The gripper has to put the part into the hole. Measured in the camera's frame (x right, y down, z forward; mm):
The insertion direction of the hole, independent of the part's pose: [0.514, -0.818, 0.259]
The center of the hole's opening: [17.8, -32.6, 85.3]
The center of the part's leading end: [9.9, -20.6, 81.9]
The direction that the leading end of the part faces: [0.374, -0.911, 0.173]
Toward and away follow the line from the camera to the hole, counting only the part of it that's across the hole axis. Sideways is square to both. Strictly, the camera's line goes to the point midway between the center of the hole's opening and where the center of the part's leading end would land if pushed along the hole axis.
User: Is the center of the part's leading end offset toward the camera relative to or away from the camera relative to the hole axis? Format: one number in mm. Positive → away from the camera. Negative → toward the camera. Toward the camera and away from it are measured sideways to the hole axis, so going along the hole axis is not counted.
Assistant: 0.5
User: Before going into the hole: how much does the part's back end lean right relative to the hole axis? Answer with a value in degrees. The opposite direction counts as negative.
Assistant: 9.8
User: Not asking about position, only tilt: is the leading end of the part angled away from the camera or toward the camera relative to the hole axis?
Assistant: Toward
